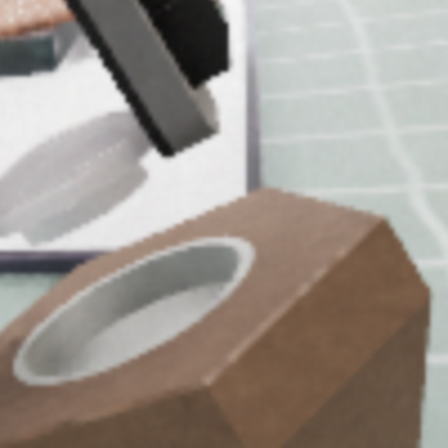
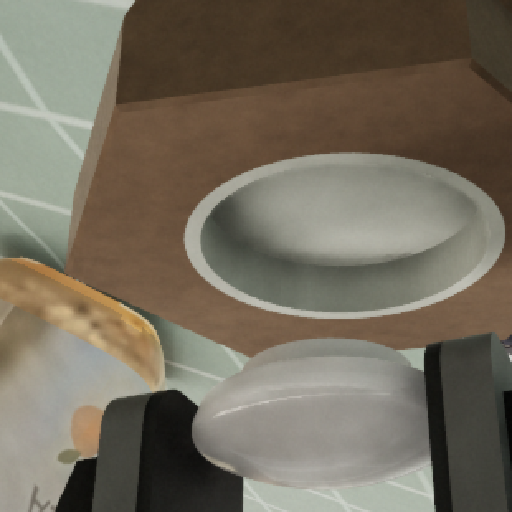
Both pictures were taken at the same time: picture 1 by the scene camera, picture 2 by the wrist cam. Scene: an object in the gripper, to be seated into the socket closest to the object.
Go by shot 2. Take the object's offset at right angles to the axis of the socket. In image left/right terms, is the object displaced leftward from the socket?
Yes
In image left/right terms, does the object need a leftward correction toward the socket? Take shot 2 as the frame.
No
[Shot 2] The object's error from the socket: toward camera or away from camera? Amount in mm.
Away from camera, 1.6 mm.
